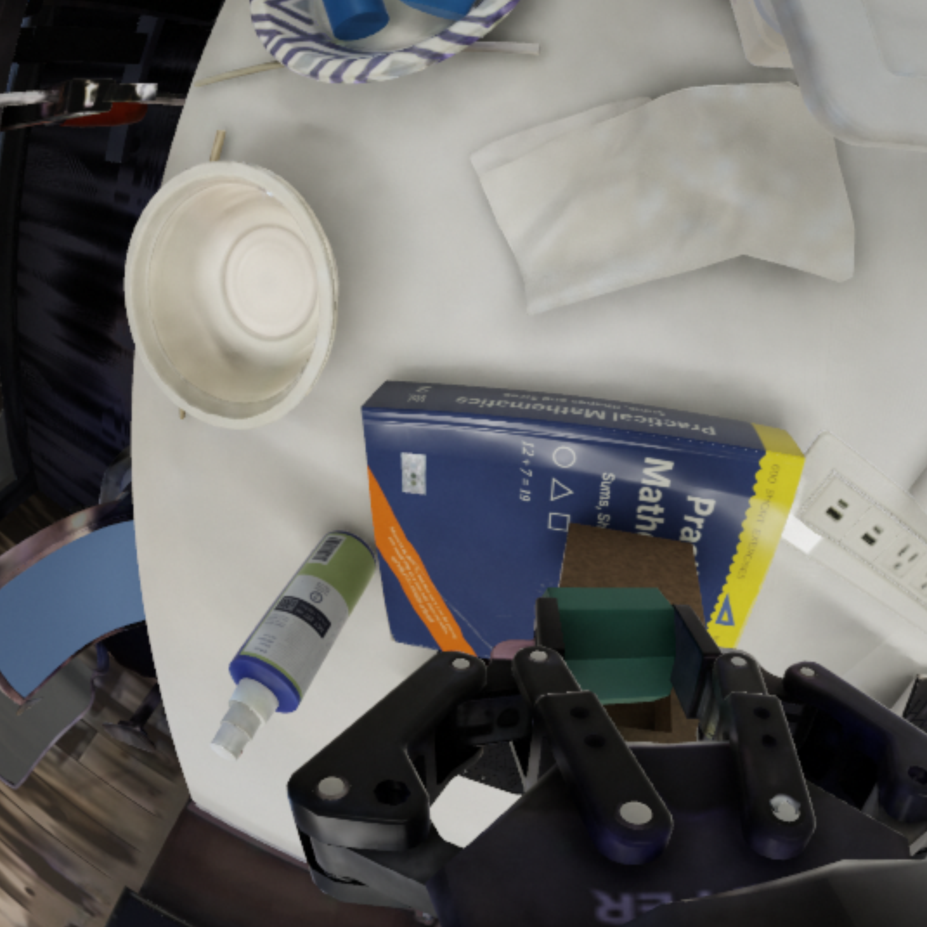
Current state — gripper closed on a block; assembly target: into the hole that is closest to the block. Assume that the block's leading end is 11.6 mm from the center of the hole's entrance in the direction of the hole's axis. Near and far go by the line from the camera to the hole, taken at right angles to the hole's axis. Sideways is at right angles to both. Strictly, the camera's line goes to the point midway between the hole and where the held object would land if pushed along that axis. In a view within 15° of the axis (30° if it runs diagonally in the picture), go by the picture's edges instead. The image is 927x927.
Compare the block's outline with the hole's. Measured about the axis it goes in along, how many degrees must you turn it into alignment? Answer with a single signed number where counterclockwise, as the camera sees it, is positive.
-15.2 degrees
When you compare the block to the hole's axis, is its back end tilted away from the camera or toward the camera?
Away
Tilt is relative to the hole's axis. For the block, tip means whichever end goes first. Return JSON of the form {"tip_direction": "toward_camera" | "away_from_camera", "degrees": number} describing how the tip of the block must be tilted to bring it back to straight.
{"tip_direction": "away_from_camera", "degrees": 15.2}
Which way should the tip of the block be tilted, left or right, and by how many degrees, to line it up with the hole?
Left, 6.1 degrees
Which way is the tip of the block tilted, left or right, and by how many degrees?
Right, 6.1 degrees
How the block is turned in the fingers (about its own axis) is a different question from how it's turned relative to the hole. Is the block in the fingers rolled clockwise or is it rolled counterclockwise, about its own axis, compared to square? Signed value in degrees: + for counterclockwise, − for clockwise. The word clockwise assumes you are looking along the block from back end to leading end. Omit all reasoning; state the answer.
8.4
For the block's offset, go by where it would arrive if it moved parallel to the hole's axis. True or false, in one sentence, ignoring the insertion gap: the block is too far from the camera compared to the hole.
False, it is not too far from the camera.
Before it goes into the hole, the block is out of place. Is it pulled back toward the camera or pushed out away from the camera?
Pulled back
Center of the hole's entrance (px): (619, 684)
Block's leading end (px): (594, 691)
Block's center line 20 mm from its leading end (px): (602, 644)
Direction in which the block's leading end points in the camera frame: [-0.08, 0.93, 0.35]
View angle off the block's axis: 54.2 degrees
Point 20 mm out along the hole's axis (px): (631, 651)
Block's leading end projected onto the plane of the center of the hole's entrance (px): (588, 709)
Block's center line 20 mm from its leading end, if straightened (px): (605, 655)
